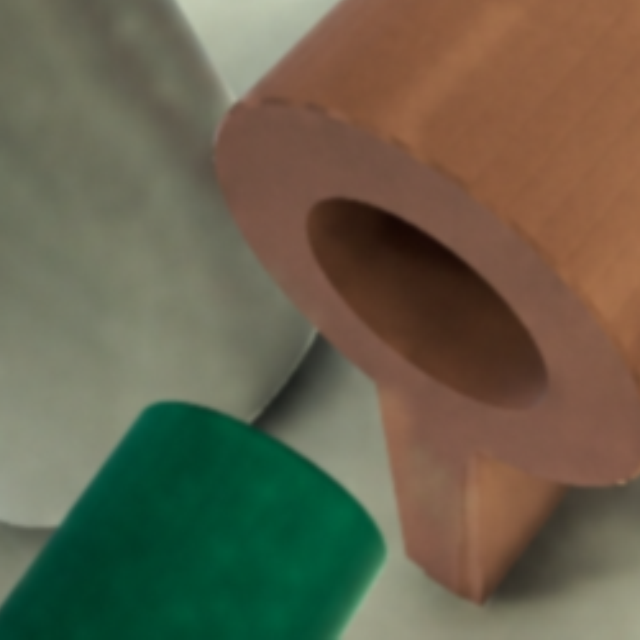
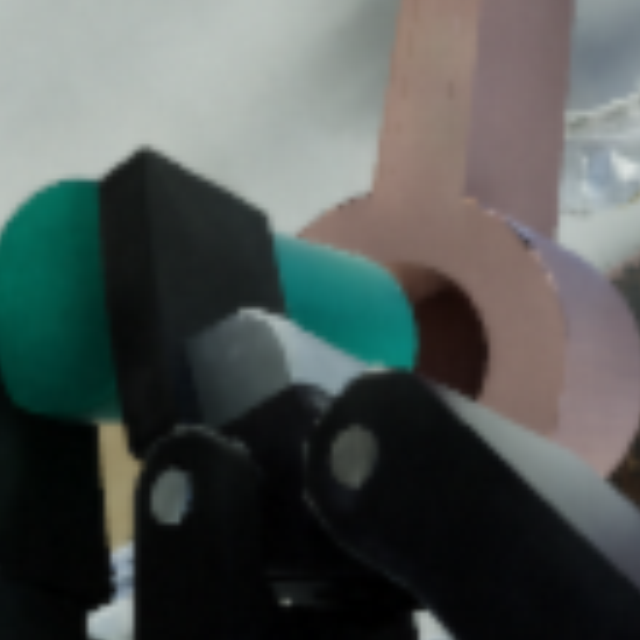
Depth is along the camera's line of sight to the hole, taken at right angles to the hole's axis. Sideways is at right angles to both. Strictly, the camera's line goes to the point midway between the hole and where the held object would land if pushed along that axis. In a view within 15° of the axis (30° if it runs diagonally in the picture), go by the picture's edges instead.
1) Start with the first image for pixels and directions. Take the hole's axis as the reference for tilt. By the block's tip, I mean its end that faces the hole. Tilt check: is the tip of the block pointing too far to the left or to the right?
left
